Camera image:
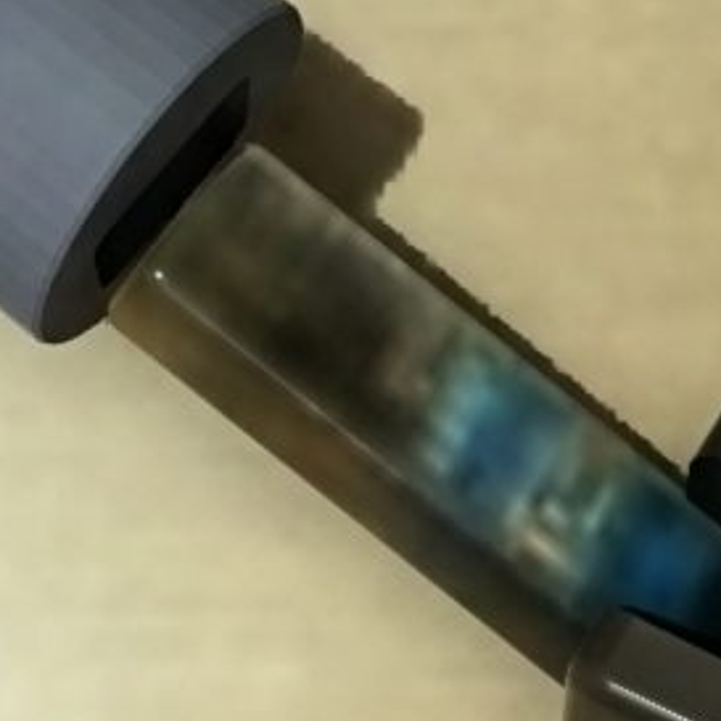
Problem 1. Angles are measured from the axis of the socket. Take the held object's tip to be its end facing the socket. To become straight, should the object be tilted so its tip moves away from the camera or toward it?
It should be tilted so its tip moves away from the camera.

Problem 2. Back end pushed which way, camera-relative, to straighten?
Toward the camera.

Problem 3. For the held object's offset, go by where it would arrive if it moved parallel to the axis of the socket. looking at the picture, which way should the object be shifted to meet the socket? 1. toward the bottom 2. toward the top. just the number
2

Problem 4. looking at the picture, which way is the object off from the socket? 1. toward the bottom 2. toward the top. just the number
1

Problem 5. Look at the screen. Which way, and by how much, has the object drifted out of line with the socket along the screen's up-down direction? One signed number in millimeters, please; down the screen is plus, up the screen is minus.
+2.7 mm
